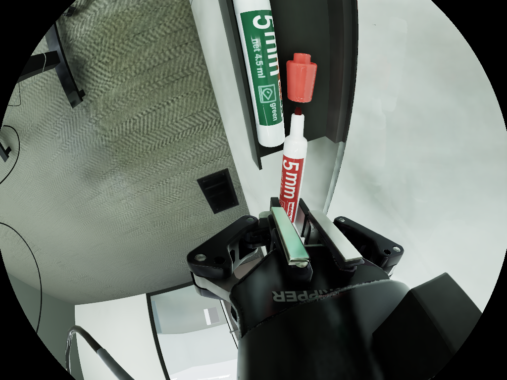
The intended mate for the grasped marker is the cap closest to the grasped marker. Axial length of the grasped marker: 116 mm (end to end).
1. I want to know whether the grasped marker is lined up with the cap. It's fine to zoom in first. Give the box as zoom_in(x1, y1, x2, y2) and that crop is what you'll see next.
zoom_in(240, 50, 340, 150)
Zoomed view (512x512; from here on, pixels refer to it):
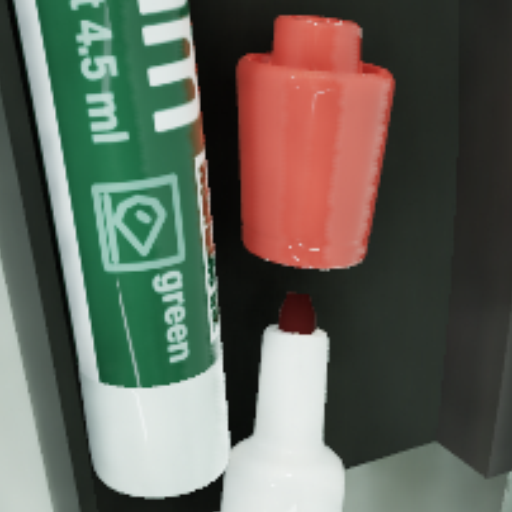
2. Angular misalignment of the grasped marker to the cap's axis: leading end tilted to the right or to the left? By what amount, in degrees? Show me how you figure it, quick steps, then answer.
Leading end at (298, 293)
20 mm back along its center line: (288, 434)
If it were straight, that would be at (286, 422)
The difference has a component of 3.5 px to the right
At about 7.09 px/mm, that's 3.5 / 7.09 = 0.5 mm
Its back end leans asin(0.5 / 20) = 1° that way, so its leading end points to the left
=> left, 1°
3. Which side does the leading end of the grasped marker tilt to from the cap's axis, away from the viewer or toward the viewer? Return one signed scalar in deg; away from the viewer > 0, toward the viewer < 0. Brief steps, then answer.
Leading end at (298, 293)
20 mm back along its center line: (288, 434)
If it were straight, that would be at (286, 422)
The difference has a component of 14.9 px toward the viewer
At about 3.43 px/mm, that's 14.9 / 3.43 = 4.3 mm
Its back end leans asin(4.3 / 20) = 12° that way, so its leading end points away from the viewer
=> 12
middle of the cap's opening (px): (303, 249)
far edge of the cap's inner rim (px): (305, 233)
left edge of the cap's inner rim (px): (249, 243)
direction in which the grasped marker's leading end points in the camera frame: [-0.02, -0.81, -0.58]
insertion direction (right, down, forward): [-0.05, -0.67, -0.74]
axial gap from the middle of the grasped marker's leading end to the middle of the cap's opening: 7.4 mm
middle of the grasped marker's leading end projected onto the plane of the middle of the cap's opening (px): (302, 242)
